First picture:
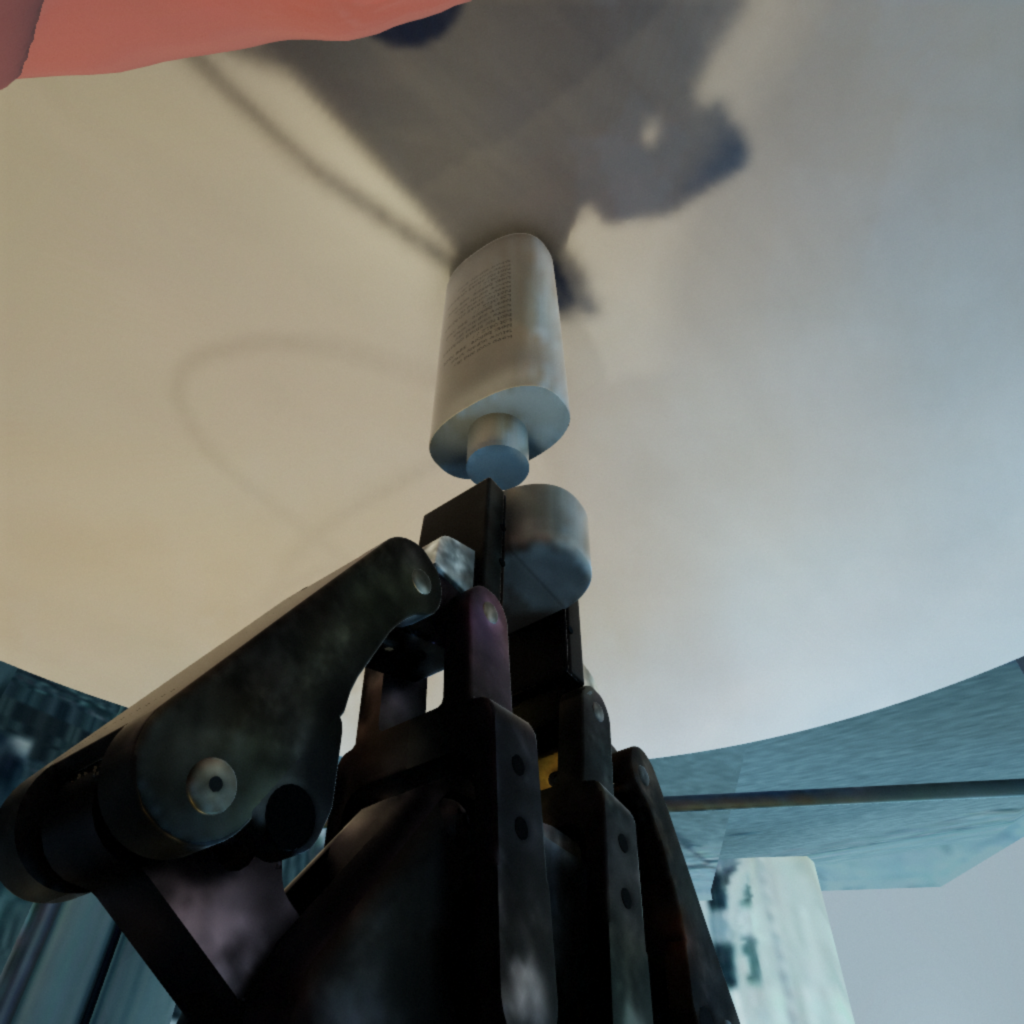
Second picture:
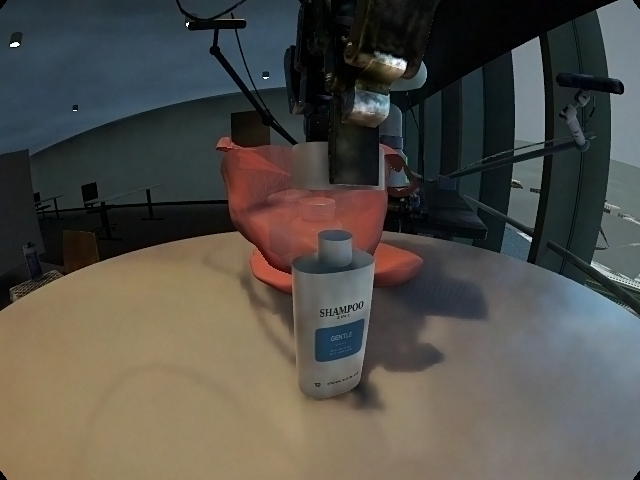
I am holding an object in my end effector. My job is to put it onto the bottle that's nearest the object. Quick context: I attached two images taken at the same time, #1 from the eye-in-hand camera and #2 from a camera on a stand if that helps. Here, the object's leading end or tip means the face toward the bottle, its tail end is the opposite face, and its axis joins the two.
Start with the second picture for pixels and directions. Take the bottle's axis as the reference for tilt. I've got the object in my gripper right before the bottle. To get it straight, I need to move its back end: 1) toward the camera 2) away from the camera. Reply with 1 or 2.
1
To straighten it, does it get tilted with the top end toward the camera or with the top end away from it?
Top toward
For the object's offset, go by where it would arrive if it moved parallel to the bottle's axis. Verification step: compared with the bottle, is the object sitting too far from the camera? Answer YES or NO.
NO
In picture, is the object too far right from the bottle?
Yes
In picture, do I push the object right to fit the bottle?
No
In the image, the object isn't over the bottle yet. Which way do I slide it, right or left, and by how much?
Left, 1.5 mm
